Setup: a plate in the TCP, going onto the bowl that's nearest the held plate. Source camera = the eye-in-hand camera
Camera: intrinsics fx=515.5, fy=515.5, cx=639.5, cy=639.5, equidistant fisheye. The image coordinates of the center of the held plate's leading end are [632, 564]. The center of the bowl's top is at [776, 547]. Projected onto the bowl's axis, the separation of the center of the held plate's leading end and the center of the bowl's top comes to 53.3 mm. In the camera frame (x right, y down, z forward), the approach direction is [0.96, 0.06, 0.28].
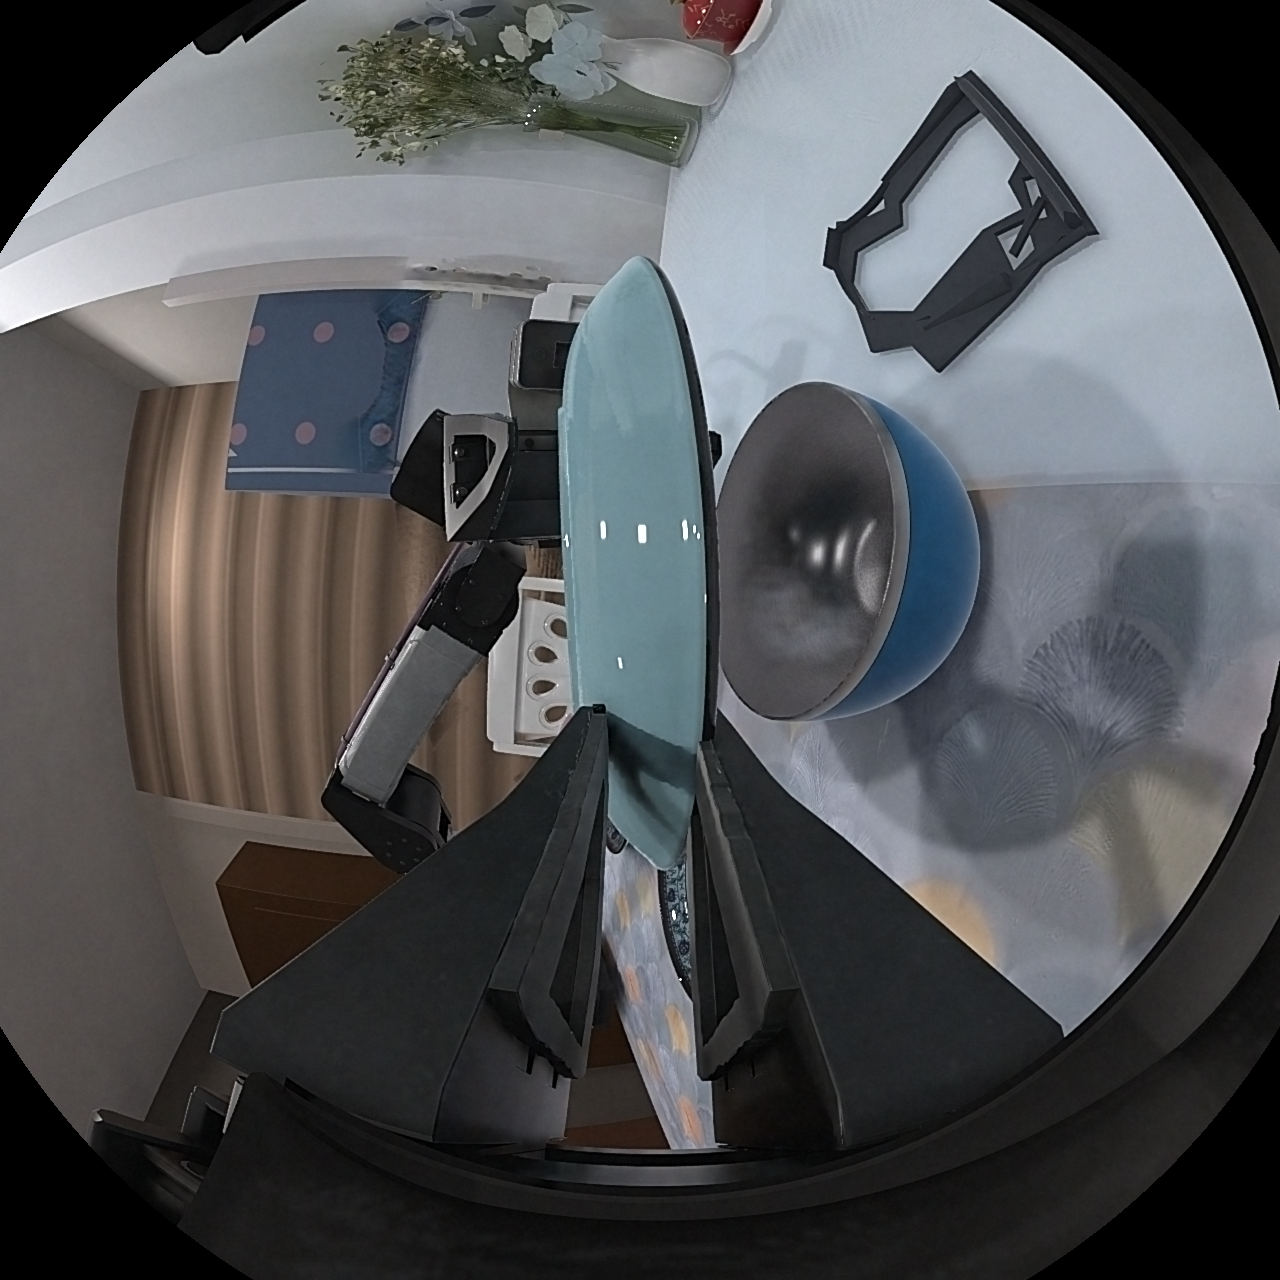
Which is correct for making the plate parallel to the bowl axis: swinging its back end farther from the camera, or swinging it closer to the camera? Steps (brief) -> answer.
Leading end at [632, 564]
20 mm back along its center line: [567, 567]
If it were straight, that would be at [568, 557]
The difference has a component of 1.0 px farther from the camera
At about 0.47 px/mm, that's 1.0 / 0.47 = 2.1 mm
Its back end leans asin(2.1 / 20) = 6° that way, so its leading end points closer to the camera
Answer: closer
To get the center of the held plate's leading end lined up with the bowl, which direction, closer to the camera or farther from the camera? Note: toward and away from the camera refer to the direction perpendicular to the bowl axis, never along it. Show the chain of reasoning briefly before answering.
Leading end at [632, 564], bowl at [776, 547]
Gap along the axis ≈ 53.3 mm
Pushed straight on, it lands at [780, 581]
Its miss has a component of 8.5 px closer to the camera
Scale that way ≈ 1.45 px/mm
Offset = 8.5 / 1.45 = 5.9 mm
Answer: farther
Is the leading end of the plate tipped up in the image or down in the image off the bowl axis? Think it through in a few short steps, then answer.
Leading end at [632, 564]
20 mm back along its center line: [567, 567]
If it were straight, that would be at [568, 557]
The difference has a component of 10.0 px down in the image
At about 3.28 px/mm, that's 10.0 / 3.28 = 3.0 mm
Its back end leans asin(3.0 / 20) = 9° that way, so its leading end points up in the image
Answer: up
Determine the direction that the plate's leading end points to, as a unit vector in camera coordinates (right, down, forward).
[0.99, -0.07, 0.15]
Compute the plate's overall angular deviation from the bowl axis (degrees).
11
